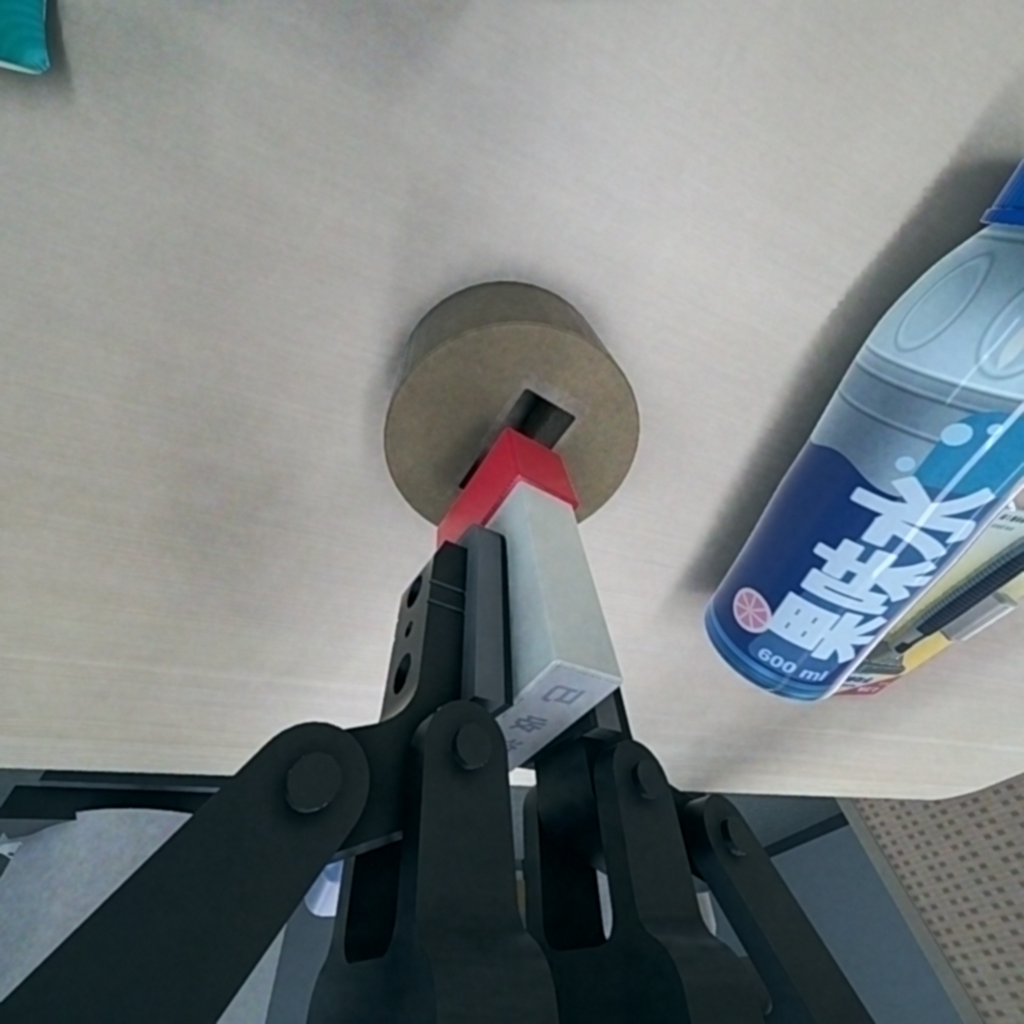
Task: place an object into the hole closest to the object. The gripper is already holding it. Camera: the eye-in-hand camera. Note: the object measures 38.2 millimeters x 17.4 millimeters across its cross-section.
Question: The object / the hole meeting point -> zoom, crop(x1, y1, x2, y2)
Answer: crop(200, 230, 790, 820)
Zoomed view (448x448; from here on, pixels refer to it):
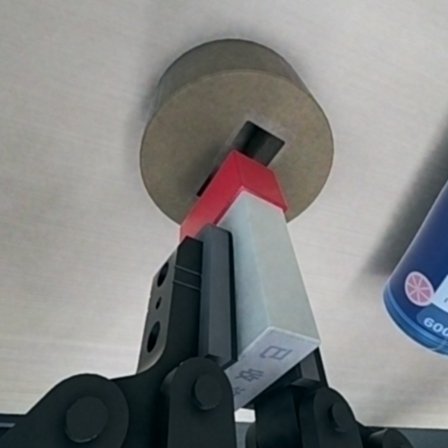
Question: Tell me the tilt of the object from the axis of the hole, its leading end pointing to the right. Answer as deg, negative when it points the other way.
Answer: -1
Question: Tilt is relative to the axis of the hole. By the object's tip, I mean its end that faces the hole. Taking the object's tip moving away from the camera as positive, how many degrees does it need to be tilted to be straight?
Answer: -2°
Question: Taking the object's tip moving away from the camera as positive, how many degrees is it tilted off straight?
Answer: 2°
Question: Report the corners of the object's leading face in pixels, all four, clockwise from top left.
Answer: [232, 148], [274, 171], [218, 243], [178, 228]
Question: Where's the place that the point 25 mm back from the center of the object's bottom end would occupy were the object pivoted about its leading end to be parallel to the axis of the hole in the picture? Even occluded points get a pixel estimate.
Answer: [230, 250]
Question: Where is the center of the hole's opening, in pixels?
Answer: [238, 169]
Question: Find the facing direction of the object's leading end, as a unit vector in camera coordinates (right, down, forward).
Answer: [-0.11, -0.61, 0.79]
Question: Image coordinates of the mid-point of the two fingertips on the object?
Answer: [233, 276]
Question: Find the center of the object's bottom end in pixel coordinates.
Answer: [224, 201]
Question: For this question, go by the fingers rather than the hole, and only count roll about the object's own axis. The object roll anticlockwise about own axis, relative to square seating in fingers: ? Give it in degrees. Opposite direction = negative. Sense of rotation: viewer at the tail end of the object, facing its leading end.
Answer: 0
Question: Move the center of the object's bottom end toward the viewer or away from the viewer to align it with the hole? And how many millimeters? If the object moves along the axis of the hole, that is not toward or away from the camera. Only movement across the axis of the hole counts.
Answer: 1.3 mm toward
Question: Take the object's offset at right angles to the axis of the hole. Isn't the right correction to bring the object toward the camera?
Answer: Yes
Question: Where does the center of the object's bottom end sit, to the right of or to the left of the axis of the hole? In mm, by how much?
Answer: 7.0 mm left
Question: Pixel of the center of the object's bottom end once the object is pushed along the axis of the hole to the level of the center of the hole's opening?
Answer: [221, 175]
